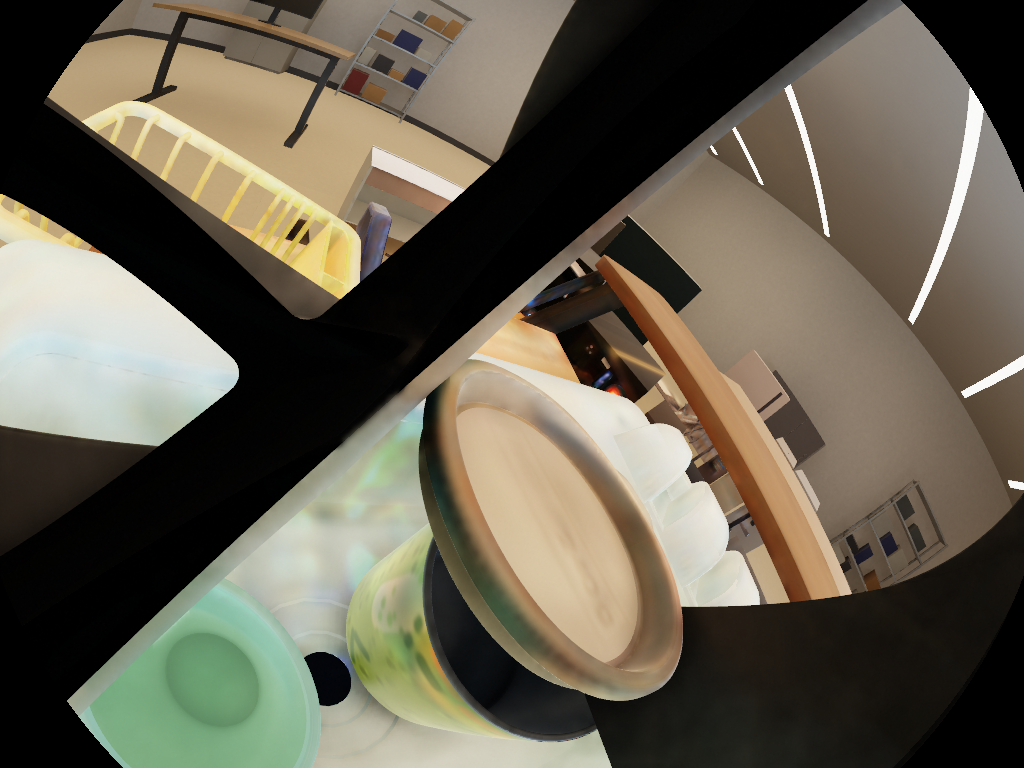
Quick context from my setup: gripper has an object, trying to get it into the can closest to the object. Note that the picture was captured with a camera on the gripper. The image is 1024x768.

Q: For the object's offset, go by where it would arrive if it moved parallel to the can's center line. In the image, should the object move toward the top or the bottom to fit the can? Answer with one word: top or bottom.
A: bottom
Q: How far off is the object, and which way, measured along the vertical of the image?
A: 14.1 mm toward the top
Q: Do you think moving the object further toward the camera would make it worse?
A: Yes
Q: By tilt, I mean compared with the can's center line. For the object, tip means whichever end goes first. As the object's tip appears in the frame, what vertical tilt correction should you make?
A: Tip tilted up
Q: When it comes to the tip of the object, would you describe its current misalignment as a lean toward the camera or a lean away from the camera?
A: Toward
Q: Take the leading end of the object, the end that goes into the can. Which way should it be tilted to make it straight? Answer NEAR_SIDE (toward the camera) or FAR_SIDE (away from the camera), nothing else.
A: FAR_SIDE
